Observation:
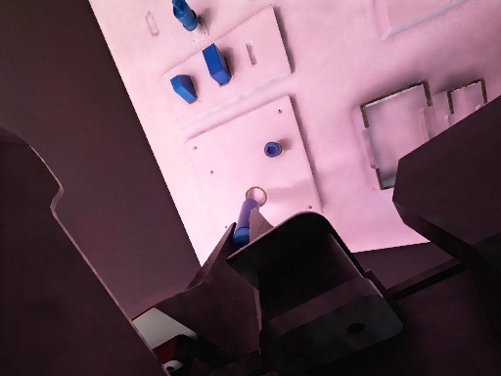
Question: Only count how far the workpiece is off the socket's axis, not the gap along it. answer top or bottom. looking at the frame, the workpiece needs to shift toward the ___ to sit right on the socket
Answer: top

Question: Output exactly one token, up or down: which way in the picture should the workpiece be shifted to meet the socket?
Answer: up

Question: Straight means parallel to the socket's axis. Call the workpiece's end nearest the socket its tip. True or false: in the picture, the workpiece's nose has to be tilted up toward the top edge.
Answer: False

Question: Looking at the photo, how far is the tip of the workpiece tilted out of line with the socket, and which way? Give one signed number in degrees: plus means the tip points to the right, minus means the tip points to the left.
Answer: -12°
